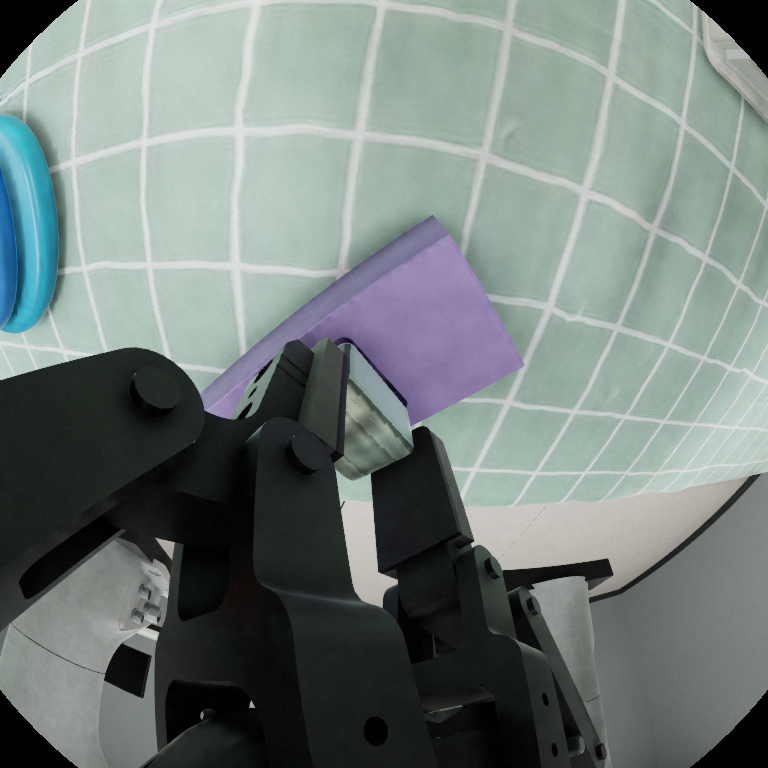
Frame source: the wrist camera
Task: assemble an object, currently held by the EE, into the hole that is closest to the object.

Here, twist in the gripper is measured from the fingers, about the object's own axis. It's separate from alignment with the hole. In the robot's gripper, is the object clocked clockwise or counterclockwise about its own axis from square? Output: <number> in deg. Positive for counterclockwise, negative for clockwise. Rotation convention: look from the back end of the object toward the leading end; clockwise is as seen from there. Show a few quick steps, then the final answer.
Across its leading end, its midline runs from (321, 411) to (381, 375)
Square in the fingers, that would run from (325, 414) to (377, 372)
So it's rolled about 8° clockwise
Answer: -8
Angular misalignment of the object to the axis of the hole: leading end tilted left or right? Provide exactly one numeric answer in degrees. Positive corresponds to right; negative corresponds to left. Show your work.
Leading end at (350, 394)
10 mm back along its center line: (349, 416)
If it were straight, that would be at (347, 417)
The difference has a component of 1.8 px right
At about 3.68 px/mm, that's 1.8 / 3.68 = 0.5 mm
Its back end leans asin(0.5 / 10) = 3° that way, so its leading end points left
Answer: -3
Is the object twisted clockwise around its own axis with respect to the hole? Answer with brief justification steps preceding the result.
Across its leading end, its midline runs from (321, 411) to (381, 375)
Matched to the hole, that would run from (322, 412) to (380, 374)
So it's rolled about 2° clockwise
Answer: yes
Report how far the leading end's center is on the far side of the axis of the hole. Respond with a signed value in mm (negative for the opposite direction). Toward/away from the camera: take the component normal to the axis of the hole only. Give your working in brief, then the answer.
Leading end at (350, 394), hole at (349, 390)
Gap along the axis ≈ 4.0 mm
Pushed straight in, it lands at (351, 385)
Its miss has a component of 5.0 px to the near side
Scale that way ≈ 2.55 px/mm
Offset = 5.0 / 2.55 = 2.0 mm
Answer: -2.0
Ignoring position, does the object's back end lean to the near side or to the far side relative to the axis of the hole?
near side
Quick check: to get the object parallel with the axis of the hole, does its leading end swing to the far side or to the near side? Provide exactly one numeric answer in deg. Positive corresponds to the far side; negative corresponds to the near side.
-3
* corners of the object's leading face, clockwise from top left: (287, 377), (348, 336), (408, 409), (351, 440)
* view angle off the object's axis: 36°
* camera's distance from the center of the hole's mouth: 10.4 cm
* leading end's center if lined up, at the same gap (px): (348, 399)
